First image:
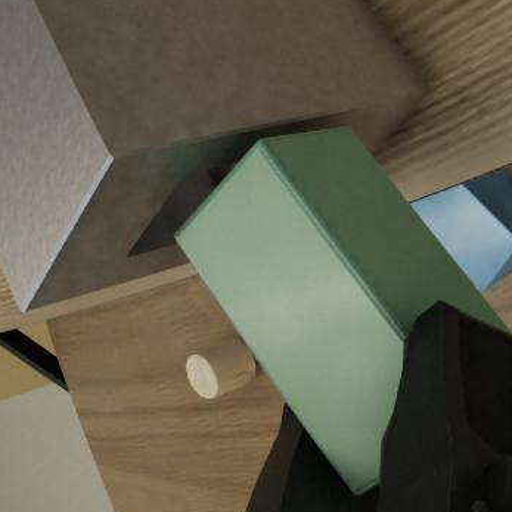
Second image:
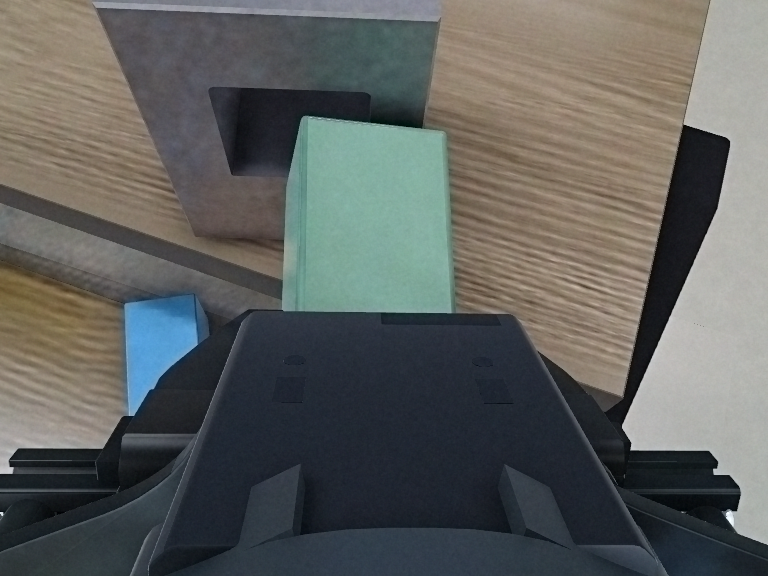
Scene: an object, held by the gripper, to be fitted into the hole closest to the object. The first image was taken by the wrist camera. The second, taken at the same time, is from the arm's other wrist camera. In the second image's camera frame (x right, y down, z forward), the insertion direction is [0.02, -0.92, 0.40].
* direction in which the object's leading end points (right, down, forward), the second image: [-0.02, -0.94, 0.35]

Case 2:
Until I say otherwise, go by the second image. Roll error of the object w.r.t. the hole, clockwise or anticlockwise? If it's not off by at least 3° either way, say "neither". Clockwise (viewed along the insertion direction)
clockwise

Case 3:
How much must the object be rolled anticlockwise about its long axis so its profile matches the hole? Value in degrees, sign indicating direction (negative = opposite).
+11
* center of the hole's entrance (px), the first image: (215, 203)
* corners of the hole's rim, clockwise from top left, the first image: (184, 174), (308, 145), (239, 225), (123, 258)
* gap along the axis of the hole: 4.0 mm
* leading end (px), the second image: (361, 158)
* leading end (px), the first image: (260, 179)
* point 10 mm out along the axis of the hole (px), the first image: (238, 242)
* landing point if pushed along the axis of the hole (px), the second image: (362, 143)

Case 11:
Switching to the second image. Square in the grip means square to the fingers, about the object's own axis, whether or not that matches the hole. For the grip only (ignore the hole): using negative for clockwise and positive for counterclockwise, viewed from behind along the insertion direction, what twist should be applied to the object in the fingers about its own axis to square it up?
10°

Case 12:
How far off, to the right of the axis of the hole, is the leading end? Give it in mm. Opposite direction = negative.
+14.8
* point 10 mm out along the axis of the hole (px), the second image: (292, 176)
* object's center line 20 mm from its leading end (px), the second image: (362, 241)

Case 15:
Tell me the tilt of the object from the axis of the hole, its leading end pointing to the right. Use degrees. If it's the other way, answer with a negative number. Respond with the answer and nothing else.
-2

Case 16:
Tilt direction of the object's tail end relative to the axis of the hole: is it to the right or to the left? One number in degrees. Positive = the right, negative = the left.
+2
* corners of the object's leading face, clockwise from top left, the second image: (301, 111), (448, 128), (410, 195), (286, 184)
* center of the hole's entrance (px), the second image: (295, 137)
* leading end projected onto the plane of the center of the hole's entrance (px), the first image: (250, 163)

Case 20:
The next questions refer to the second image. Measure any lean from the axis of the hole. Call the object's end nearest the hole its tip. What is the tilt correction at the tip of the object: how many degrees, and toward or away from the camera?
3° away from the camera
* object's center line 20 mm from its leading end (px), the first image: (319, 259)

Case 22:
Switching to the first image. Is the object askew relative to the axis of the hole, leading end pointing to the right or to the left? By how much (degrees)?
4° left

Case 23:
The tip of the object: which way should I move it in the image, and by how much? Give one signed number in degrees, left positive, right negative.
-4°
